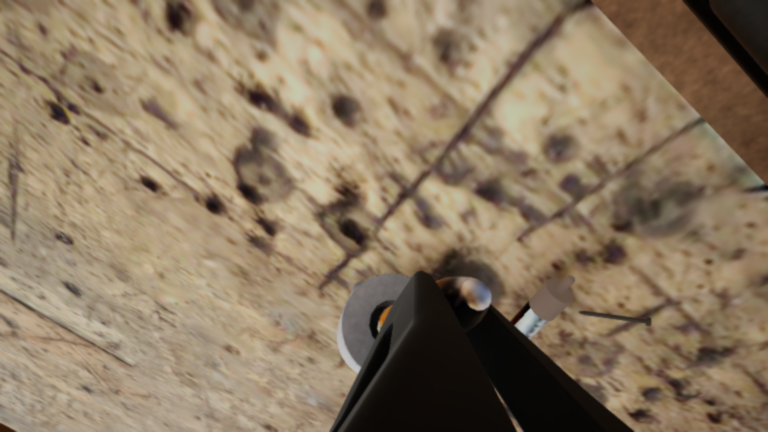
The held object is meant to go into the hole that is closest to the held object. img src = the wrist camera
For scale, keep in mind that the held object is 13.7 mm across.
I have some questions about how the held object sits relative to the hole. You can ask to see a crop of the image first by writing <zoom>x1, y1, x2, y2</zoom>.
<zoom>340, 250, 490, 400</zoom>
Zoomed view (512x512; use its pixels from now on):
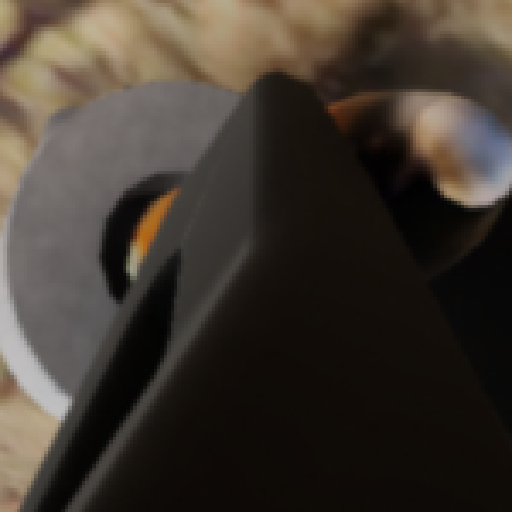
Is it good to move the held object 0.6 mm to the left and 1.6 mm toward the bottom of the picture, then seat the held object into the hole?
No. That move goes the wrong way. Swing the held object's back end 8.7° to the left, pivoting on its leading end. Move the held object 0.6 mm to the left and 1.6 mm toward the top of the picture. Then slide it straight in.
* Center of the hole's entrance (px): (181, 252)
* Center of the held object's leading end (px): (199, 264)
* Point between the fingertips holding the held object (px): (340, 187)
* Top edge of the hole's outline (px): (181, 169)
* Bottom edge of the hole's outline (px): (182, 339)
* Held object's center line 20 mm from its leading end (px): (288, 231)
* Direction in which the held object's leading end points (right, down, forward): [-0.30, 0.37, 0.88]
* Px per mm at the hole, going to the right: 10.8
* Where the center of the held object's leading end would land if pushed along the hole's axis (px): (188, 271)
